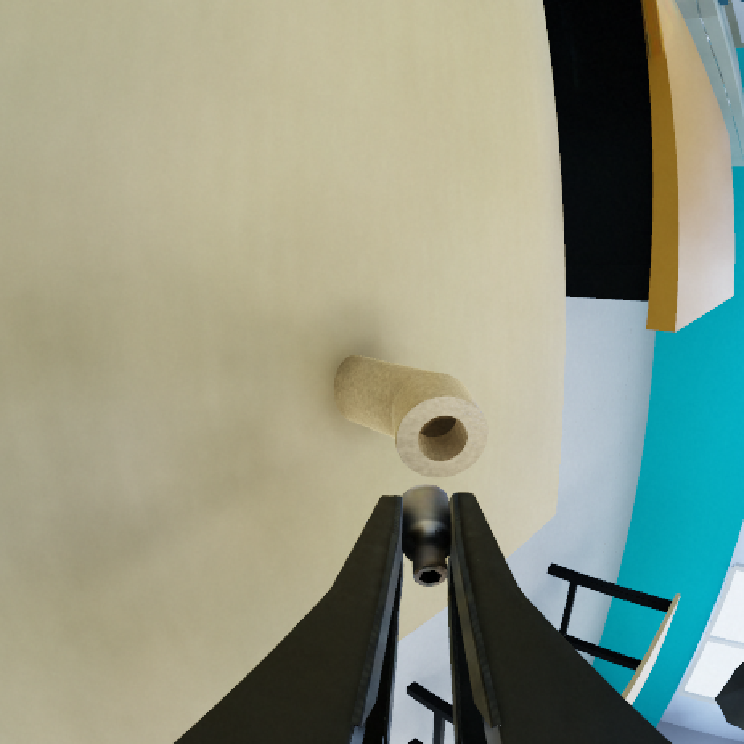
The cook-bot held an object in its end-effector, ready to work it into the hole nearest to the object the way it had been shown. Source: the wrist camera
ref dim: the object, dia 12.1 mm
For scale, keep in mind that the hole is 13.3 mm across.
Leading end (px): (424, 501)
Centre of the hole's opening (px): (442, 438)
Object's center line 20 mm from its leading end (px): (429, 564)
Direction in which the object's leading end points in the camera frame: [-0.05, -0.28, 0.96]
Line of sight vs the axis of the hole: 29 degrees
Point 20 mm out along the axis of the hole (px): (457, 479)
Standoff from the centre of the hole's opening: 14 mm
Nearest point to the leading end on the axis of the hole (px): (452, 466)
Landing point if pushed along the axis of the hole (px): (417, 471)
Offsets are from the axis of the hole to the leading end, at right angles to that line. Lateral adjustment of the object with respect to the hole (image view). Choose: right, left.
Right
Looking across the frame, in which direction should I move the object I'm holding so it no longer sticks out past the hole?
To the right.
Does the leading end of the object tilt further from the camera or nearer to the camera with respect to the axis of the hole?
Nearer
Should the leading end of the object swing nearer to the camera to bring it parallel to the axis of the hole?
No
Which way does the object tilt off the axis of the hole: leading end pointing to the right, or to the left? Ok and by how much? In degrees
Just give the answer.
Right, 5 degrees
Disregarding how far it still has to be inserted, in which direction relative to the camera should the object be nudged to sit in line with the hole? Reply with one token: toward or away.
toward
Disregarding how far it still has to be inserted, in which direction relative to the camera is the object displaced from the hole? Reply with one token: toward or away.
away
